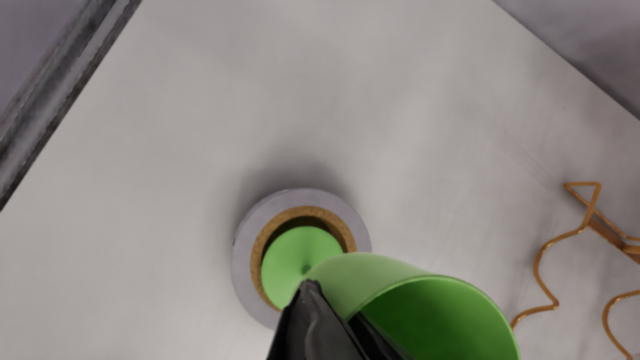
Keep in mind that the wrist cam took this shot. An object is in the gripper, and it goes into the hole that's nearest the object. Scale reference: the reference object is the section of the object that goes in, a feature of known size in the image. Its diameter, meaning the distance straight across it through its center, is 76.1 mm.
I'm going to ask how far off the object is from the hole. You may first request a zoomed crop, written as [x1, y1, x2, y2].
[210, 160, 400, 350]
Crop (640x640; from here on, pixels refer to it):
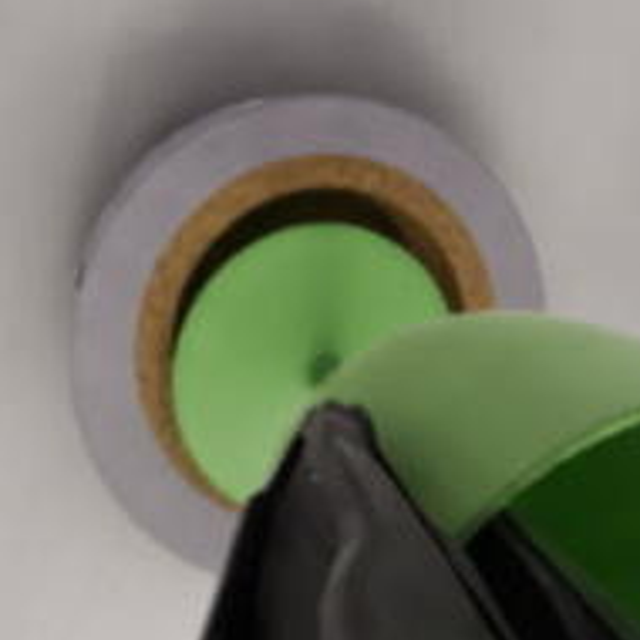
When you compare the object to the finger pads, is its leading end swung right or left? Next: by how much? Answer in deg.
Left, 2°
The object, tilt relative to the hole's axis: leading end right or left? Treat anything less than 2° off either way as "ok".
ok
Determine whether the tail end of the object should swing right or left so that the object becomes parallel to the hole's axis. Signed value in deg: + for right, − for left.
-1
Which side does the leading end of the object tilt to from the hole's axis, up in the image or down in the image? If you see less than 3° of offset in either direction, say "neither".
neither
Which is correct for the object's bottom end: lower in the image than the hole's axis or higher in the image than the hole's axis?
Lower
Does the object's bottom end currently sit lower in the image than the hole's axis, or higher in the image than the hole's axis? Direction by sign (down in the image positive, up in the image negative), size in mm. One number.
6.8
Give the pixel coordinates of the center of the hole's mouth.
(324, 338)
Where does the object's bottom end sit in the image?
(319, 368)
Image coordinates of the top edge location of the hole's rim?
(325, 187)
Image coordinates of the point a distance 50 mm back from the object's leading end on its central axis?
(375, 431)
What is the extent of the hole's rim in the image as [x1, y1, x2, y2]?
[170, 187, 466, 492]
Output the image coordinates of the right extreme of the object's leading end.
(454, 357)
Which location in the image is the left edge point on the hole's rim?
(170, 349)
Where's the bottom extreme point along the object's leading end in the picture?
(318, 516)
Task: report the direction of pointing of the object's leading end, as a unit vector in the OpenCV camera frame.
[-0.29, 0.04, 0.96]
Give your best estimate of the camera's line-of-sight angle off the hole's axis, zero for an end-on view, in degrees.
18°
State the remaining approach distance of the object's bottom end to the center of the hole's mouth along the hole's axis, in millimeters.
Hard to tell from this far: about 0 to 17 mm. A closer look would help.
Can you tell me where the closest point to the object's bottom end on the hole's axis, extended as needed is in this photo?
(327, 341)
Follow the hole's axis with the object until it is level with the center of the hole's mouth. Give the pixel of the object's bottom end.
(316, 365)
